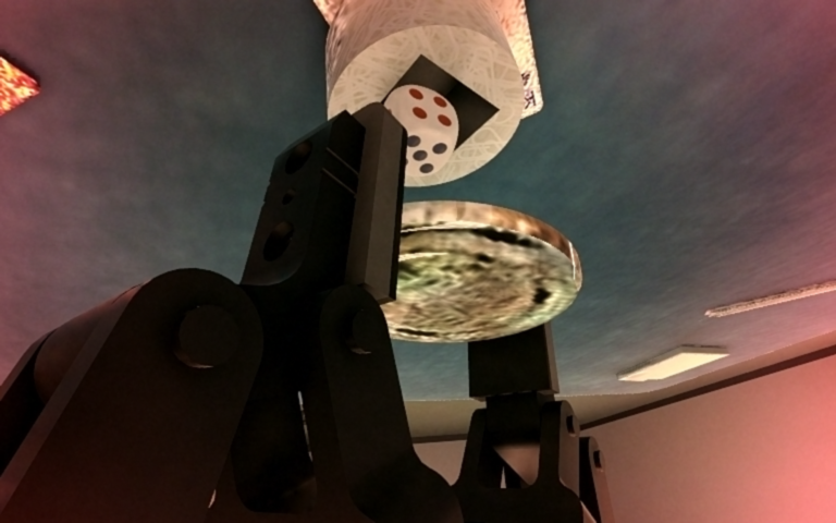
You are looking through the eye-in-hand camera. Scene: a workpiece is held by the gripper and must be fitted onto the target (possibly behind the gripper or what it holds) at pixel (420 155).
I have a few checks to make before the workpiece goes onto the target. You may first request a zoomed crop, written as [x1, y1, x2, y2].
[290, 20, 680, 410]
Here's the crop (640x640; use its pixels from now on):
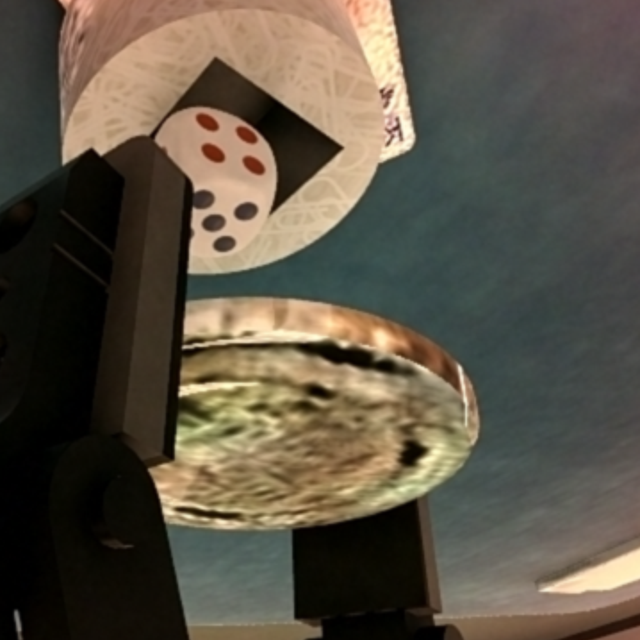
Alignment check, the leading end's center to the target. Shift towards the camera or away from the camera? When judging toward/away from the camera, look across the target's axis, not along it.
towards
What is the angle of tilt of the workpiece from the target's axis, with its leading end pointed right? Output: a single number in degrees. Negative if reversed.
9
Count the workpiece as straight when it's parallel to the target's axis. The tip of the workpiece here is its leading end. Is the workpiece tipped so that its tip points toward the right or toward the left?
Its tip points toward the right.
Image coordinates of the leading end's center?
(246, 432)
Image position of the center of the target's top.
(214, 222)
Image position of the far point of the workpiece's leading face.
(260, 510)
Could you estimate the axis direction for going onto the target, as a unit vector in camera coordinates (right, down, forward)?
[-0.13, -0.85, 0.51]
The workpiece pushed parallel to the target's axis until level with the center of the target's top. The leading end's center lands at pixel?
(212, 239)
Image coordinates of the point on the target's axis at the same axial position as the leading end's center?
(249, 418)
